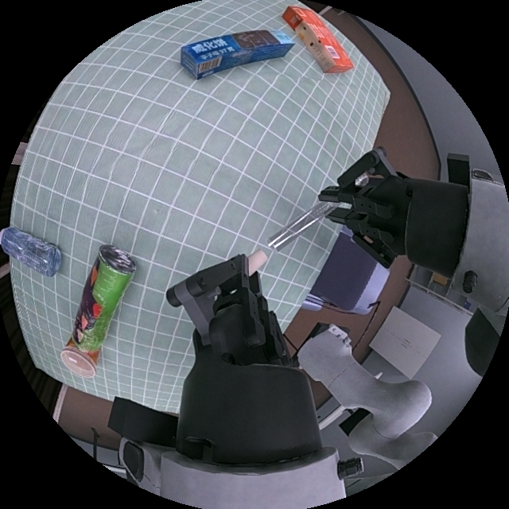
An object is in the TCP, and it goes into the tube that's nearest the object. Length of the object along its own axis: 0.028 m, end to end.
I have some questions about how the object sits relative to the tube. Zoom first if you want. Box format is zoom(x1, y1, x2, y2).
zoom(230, 210, 330, 310)
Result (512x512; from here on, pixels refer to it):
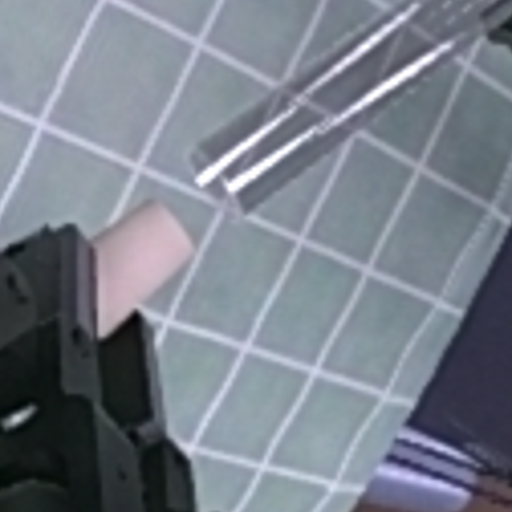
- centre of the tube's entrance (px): x=211, y=186
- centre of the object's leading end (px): x=174, y=224
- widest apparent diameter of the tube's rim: 78 px
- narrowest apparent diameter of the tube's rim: 20 px
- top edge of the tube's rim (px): x=188, y=154
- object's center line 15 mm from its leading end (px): x=119, y=268
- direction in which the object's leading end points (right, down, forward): [0.78, -0.62, 0.10]
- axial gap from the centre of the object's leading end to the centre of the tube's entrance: 11.7 mm
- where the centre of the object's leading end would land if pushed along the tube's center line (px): x=216, y=193
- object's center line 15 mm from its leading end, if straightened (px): x=118, y=265
